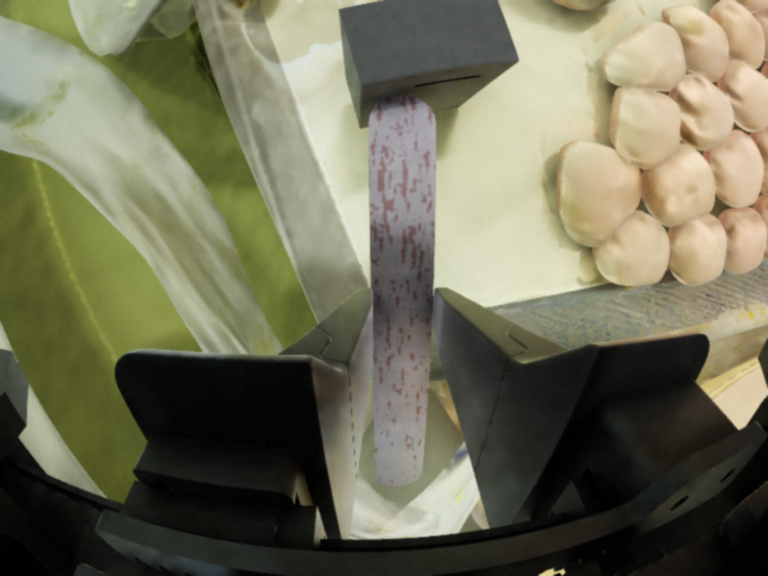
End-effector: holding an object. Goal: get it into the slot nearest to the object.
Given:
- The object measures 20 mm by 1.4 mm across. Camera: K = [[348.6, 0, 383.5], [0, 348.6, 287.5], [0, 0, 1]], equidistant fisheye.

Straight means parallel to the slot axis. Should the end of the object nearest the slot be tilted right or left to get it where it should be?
left
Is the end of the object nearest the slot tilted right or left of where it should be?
right
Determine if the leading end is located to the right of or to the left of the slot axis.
left
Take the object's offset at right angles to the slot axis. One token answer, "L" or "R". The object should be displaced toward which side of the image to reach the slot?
R
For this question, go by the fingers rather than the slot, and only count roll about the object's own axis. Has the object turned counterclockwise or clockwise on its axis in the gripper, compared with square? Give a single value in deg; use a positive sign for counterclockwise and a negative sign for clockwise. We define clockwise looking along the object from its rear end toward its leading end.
-4
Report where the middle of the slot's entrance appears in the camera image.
(448, 80)
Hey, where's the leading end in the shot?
(402, 95)
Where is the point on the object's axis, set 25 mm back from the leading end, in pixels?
(402, 177)
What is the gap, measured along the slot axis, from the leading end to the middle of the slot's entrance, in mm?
1.2 mm
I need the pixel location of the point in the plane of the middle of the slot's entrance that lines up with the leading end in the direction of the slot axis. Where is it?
(401, 92)
